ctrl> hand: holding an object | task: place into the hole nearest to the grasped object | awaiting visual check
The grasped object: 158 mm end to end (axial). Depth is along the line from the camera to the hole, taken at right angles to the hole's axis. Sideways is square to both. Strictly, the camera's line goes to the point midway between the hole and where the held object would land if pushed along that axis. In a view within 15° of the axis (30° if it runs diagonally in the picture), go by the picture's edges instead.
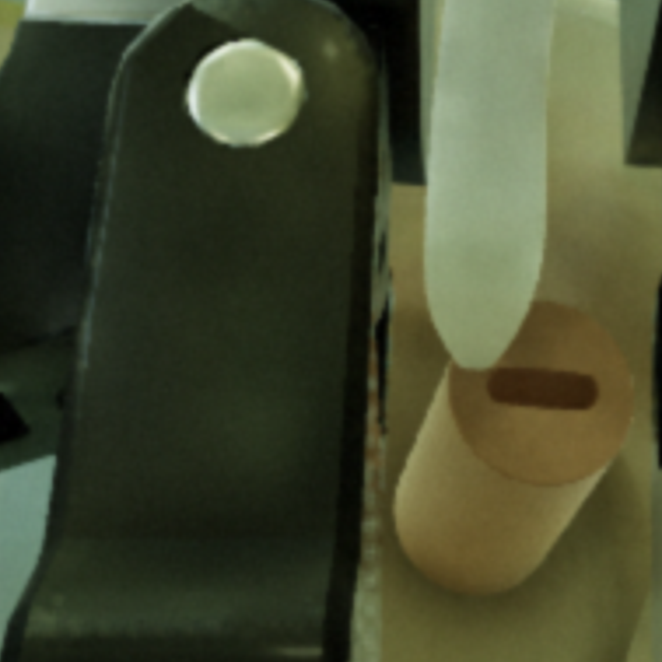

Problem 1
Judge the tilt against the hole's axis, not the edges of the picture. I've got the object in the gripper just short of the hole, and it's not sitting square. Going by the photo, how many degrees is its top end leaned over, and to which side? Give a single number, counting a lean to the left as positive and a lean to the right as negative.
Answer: 8°
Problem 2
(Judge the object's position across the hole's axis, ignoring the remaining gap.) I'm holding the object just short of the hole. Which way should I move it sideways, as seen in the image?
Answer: Right.
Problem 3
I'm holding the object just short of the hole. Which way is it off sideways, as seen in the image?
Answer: Left.
